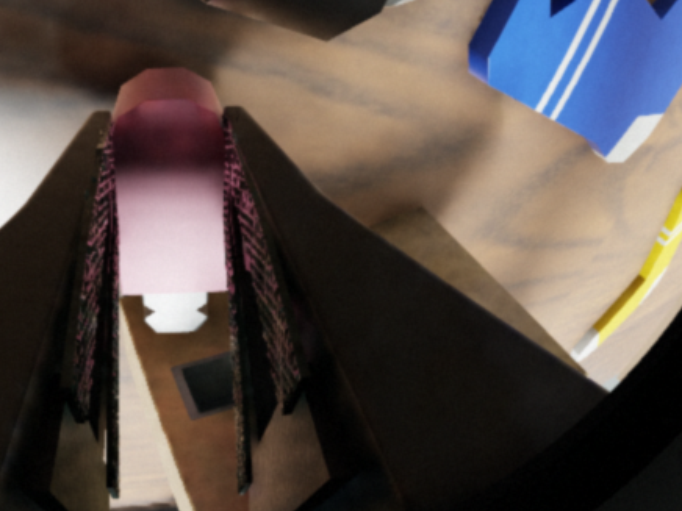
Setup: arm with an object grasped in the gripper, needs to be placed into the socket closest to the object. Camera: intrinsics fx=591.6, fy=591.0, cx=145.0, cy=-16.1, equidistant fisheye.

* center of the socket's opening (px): (237, 376)
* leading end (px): (176, 324)
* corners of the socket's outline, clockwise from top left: (180, 369), (271, 341), (294, 382), (198, 413)
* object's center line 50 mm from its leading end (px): (167, 130)
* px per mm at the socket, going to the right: 4.7
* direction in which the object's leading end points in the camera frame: [0.06, 0.95, 0.30]
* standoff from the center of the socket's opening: 10.1 mm
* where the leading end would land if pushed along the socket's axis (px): (177, 350)
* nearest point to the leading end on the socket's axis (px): (239, 352)

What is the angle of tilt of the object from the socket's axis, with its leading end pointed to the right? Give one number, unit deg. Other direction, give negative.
0.4

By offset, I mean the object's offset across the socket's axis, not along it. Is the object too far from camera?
Yes

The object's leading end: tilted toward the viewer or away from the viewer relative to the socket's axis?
toward

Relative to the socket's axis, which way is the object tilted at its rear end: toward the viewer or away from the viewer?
away

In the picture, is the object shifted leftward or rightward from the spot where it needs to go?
It's shifted leftward.

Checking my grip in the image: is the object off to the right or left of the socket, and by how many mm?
Left, 13.2 mm

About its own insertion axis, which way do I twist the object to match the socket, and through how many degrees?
Counterclockwise, through 16.1 degrees.

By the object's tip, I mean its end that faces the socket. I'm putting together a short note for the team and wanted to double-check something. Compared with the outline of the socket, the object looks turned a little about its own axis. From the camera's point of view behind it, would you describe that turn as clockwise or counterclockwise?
Clockwise

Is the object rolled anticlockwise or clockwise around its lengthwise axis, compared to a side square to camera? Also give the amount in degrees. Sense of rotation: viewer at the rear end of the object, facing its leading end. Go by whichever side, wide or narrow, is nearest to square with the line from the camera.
clockwise, 0.7°
